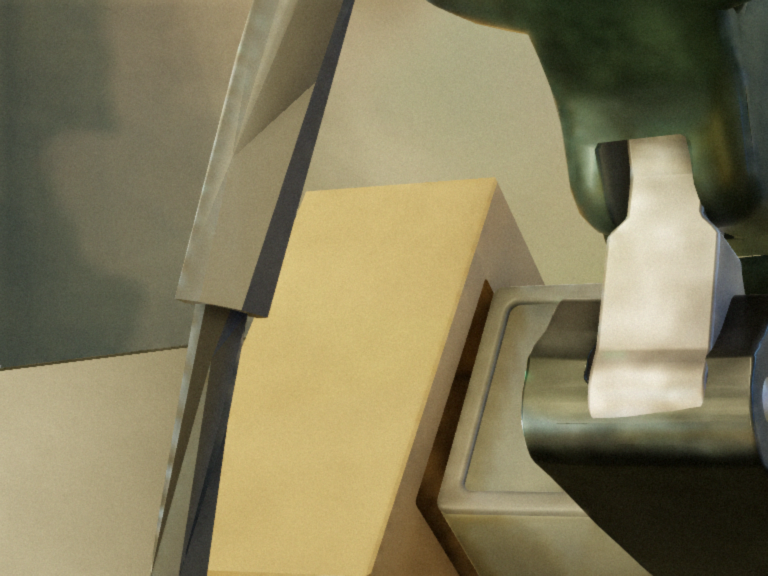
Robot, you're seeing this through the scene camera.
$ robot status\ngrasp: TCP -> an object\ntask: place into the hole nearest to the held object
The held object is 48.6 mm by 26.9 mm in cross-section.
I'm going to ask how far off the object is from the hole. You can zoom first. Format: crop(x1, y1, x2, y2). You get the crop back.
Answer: crop(200, 106, 670, 576)
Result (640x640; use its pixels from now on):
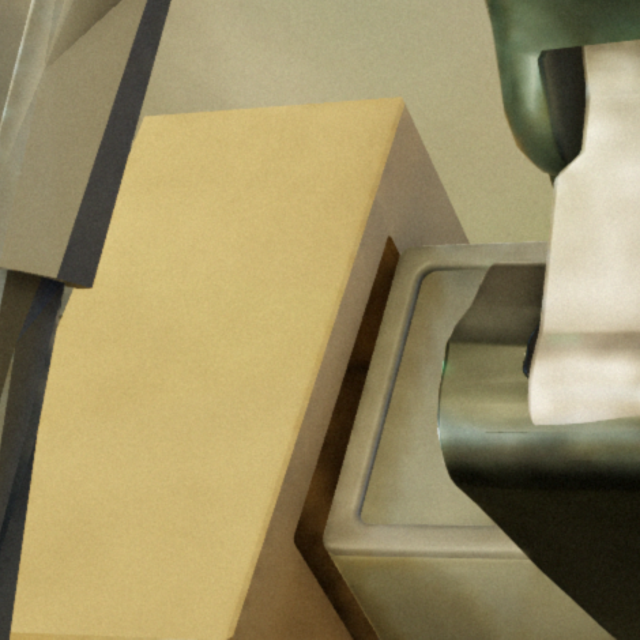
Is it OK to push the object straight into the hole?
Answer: Yes. It's lined up and straight, so guide it straight in.
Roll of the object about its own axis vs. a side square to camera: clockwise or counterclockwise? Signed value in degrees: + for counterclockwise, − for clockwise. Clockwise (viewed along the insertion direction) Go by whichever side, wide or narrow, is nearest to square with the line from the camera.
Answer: -35
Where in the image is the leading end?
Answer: (393, 448)
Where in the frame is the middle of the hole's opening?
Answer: (379, 446)
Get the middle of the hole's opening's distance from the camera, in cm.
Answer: 31.8 cm
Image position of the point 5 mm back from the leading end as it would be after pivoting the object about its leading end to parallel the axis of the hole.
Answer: (427, 448)
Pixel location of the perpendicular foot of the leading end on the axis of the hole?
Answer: (391, 446)
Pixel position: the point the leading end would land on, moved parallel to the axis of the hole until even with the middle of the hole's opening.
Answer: (380, 448)
